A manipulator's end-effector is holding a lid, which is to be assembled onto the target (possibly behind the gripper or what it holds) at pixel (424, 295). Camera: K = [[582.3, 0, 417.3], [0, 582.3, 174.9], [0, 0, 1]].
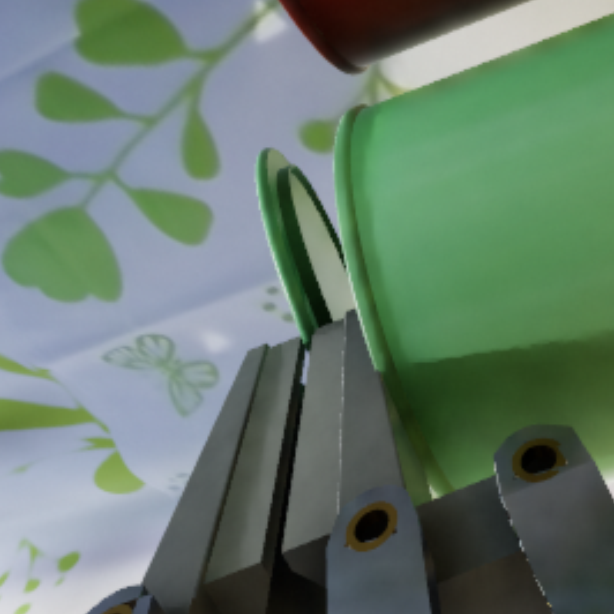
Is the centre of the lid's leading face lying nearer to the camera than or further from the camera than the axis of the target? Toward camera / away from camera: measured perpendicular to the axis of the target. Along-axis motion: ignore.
further

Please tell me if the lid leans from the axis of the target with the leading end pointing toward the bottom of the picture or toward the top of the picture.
up

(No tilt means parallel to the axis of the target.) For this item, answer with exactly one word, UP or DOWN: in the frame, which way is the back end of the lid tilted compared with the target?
DOWN

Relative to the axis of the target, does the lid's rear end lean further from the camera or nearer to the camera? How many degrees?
nearer, 13°

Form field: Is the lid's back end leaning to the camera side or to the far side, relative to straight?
The back end leans 13° to the camera side.
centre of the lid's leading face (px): [343, 285]
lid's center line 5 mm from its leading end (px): [326, 292]
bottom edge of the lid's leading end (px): [391, 413]
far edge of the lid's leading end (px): [358, 285]
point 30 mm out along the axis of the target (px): [320, 328]
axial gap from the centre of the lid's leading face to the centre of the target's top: 24 mm
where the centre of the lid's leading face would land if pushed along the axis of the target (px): [422, 259]
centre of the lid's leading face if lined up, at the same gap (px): [339, 322]
